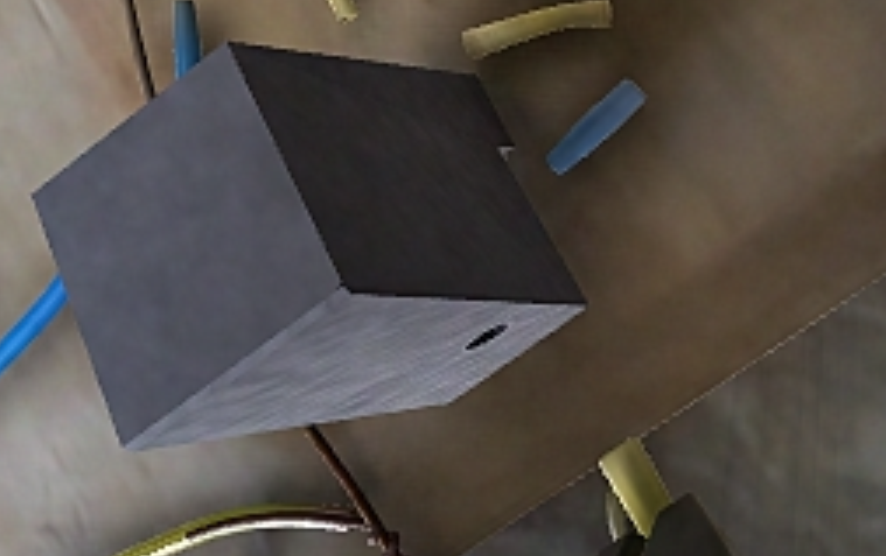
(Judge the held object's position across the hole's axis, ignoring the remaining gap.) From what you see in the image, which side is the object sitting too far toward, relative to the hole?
The right
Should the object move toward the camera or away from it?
away
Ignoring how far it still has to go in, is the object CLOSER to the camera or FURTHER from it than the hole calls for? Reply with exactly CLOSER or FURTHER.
CLOSER
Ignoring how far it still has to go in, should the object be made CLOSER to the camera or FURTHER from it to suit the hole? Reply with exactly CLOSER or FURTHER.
FURTHER
